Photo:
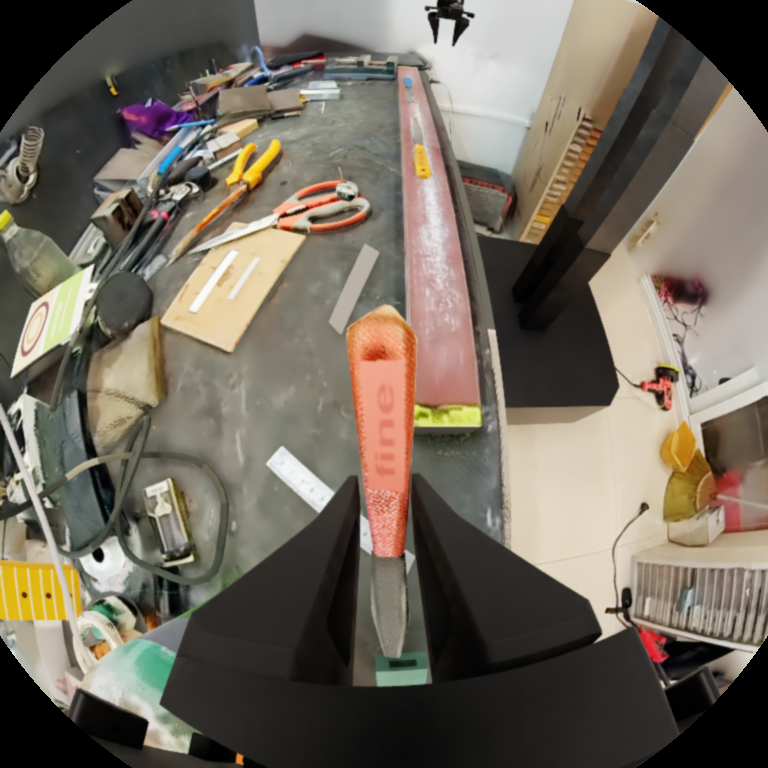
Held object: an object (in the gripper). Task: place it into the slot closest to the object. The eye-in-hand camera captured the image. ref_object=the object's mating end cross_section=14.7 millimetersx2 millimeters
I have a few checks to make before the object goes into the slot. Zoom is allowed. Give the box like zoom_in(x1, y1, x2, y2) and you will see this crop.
zoom_in(340, 610, 440, 710)
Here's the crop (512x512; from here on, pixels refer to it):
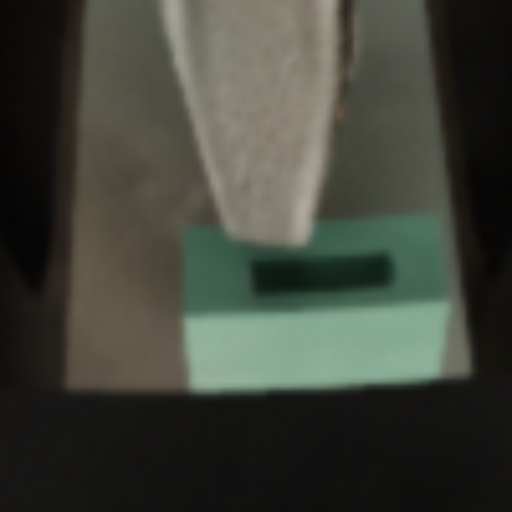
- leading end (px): [267, 239]
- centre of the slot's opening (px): [321, 274]
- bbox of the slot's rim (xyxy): [246, 253, 395, 295]
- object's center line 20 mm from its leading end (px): [265, 165]
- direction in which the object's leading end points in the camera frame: [0.03, 0.97, 0.25]
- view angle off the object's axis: 26°
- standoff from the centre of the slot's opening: 0.0161 m
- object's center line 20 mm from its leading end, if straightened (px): [264, 156]
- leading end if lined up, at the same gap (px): [322, 215]
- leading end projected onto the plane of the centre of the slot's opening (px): [268, 297]
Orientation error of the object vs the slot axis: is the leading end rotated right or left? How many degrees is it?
0°
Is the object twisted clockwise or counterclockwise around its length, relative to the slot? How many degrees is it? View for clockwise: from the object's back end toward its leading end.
13° clockwise
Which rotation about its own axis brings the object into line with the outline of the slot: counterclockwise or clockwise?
counterclockwise
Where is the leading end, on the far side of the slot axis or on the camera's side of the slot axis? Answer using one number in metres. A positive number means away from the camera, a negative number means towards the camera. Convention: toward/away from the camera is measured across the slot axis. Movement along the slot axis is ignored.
-0.0035
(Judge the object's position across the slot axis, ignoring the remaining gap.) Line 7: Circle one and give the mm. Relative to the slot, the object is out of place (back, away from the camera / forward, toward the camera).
Forward, toward the camera, 3.5 mm
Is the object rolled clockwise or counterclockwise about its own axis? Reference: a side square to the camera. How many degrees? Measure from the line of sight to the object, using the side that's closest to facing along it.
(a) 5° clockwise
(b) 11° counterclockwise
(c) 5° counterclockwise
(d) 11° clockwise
d
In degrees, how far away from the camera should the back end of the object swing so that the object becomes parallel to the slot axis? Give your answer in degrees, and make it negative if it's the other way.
4
